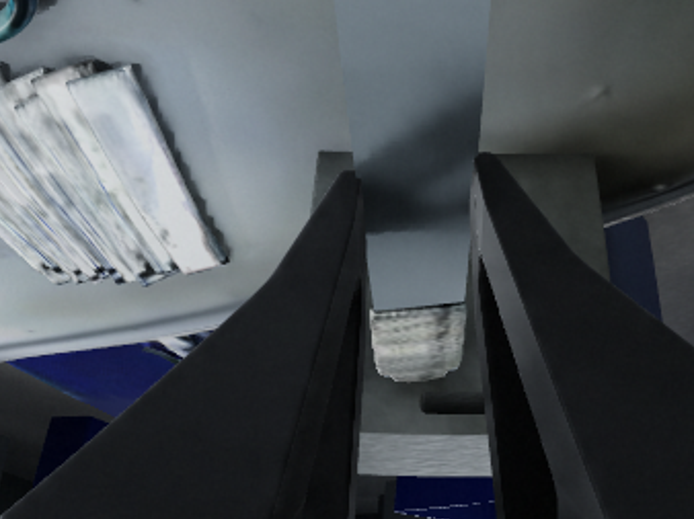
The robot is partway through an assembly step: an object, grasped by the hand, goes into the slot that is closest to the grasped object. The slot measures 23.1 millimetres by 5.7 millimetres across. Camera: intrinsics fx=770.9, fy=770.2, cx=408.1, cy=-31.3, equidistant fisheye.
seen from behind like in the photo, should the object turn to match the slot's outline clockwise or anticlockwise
clockwise

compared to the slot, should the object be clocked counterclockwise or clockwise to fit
clockwise

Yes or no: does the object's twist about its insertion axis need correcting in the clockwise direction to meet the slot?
Yes

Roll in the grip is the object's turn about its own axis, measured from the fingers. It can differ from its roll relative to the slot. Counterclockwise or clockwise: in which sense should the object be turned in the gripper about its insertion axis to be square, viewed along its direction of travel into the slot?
Clockwise

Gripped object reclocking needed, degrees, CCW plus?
-5.0°

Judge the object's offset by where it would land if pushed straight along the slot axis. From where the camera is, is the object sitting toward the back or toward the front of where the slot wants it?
back

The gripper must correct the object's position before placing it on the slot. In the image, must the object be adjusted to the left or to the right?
To the right

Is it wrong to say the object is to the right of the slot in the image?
Yes
